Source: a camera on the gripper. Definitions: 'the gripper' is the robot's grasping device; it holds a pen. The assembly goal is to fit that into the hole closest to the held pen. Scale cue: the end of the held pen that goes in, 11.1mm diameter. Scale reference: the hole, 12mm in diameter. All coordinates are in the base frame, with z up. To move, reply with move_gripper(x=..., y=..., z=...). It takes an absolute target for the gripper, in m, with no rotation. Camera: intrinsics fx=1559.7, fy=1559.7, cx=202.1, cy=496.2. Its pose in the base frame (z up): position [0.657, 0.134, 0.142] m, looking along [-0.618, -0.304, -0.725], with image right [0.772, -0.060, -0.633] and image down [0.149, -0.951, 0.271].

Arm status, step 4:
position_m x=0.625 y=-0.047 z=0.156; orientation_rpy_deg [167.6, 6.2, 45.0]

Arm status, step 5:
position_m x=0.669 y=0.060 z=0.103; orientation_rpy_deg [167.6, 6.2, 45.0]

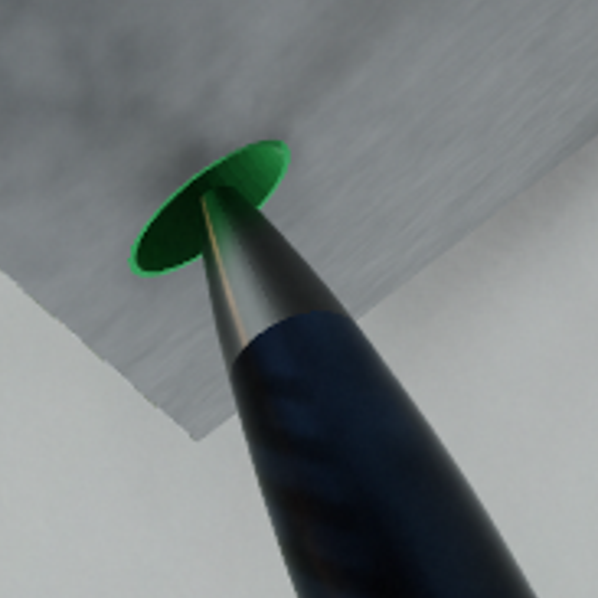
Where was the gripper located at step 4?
x=0.625 y=-0.047 z=0.156
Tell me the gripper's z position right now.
0.103
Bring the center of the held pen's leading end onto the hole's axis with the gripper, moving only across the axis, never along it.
move_gripper(x=0.668, y=0.059, z=0.102)
